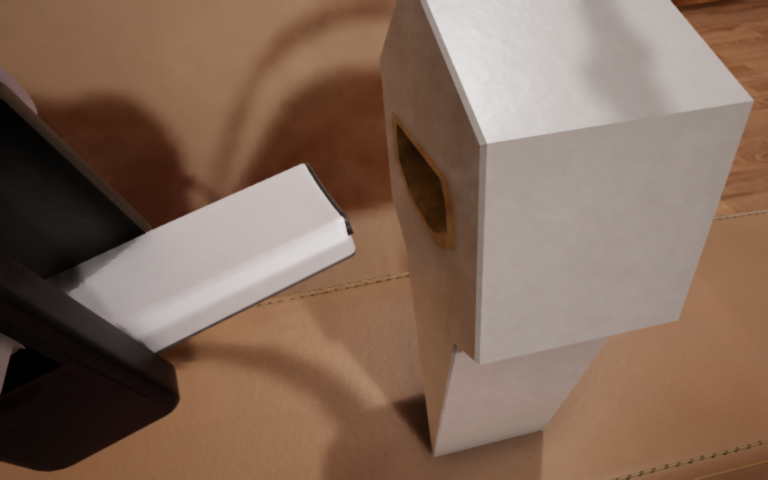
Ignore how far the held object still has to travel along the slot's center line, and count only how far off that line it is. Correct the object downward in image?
No

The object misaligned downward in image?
Yes

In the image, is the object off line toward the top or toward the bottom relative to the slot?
Toward the bottom

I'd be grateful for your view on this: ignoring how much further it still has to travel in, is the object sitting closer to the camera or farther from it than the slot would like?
closer

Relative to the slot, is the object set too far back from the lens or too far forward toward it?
Too far forward toward the lens, 3 mm.

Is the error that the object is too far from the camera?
No

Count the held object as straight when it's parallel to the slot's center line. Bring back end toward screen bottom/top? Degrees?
Toward screen top, 16°

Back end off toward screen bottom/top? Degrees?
Toward screen bottom, 16°

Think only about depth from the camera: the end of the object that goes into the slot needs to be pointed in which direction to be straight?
Toward the camera
